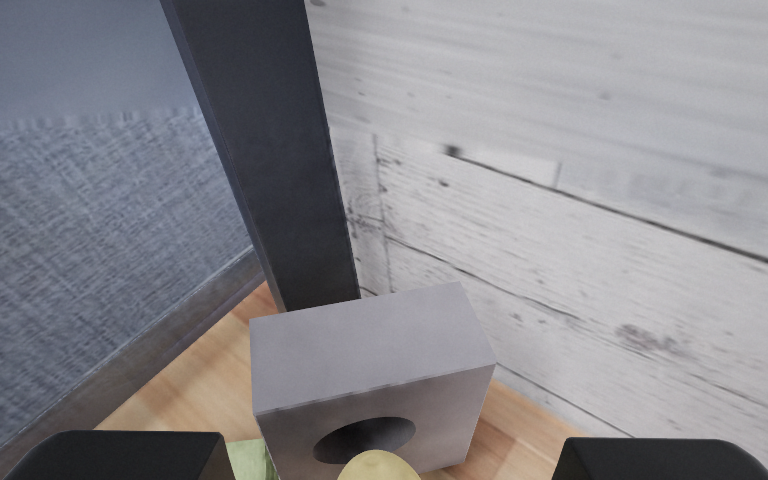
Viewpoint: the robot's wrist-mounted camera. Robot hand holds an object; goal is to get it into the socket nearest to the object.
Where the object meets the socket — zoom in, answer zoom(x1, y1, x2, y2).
zoom(290, 290, 480, 480)
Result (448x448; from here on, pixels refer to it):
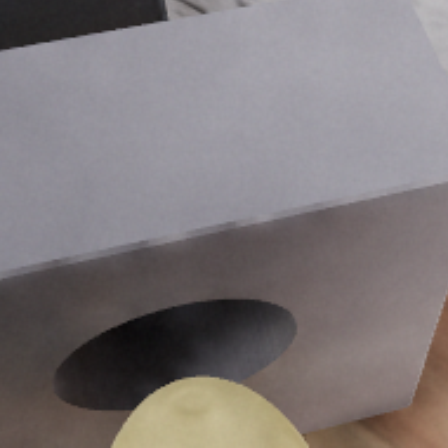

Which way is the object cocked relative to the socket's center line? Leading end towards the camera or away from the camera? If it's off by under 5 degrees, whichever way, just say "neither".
neither

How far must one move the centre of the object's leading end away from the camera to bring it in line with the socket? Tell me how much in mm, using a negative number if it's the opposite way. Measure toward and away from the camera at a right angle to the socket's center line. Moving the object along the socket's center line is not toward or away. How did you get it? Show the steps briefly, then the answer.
Leading end at (182, 386), socket at (177, 358)
Gap along the axis ≈ 2.5 mm
Pushed straight in, it lands at (179, 369)
Its miss has a component of 11.2 px away from the camera
Scale that way ≈ 2.83 px/mm
Offset = 11.2 / 2.83 = 4.0 mm
Answer: -4.0
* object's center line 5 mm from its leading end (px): (190, 420)
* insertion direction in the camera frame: [-0.23, -0.67, 0.70]
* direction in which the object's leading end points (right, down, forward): [-0.24, -0.63, 0.74]
